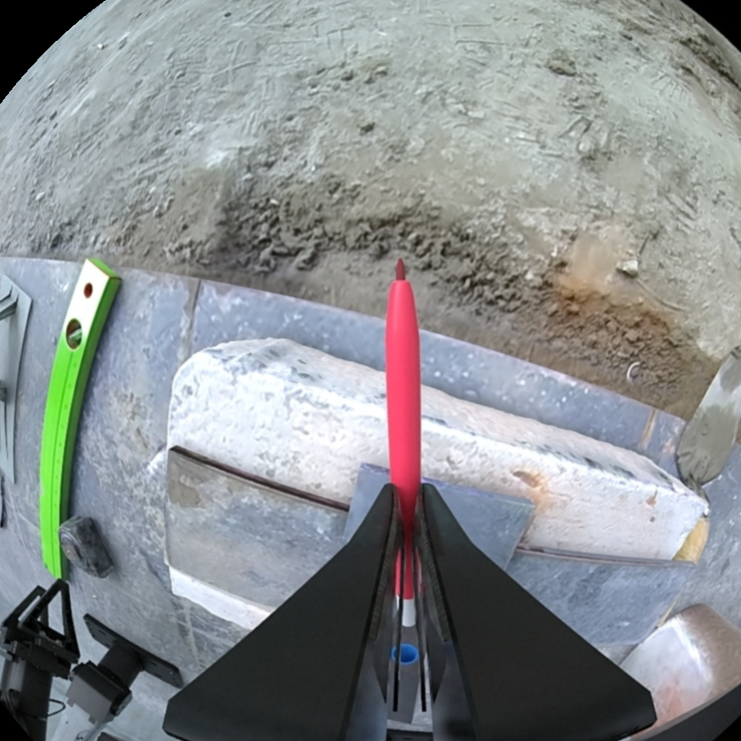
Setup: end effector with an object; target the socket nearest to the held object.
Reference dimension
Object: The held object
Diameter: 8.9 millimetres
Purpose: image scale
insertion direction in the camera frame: [-0.05, 0.98, 0.20]
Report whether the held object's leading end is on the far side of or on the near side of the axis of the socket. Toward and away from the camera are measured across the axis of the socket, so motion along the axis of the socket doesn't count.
far side
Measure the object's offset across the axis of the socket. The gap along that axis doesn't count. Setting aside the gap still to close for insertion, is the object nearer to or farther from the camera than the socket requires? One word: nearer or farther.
farther
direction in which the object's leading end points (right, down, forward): [0.03, 0.94, 0.33]
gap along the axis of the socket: 17.0 mm
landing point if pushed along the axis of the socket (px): (405, 644)
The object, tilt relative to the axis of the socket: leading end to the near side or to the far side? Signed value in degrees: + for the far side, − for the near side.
+8
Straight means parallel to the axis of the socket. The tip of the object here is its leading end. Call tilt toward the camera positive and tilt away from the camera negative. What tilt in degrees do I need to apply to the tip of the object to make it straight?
+8°
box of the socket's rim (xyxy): [393, 645, 416, 662]
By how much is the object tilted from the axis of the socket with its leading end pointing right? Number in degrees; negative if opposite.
+3
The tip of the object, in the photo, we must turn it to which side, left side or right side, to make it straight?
left
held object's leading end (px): (408, 620)
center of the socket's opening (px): (404, 653)
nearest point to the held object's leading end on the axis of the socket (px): (407, 630)
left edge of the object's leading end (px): (398, 619)
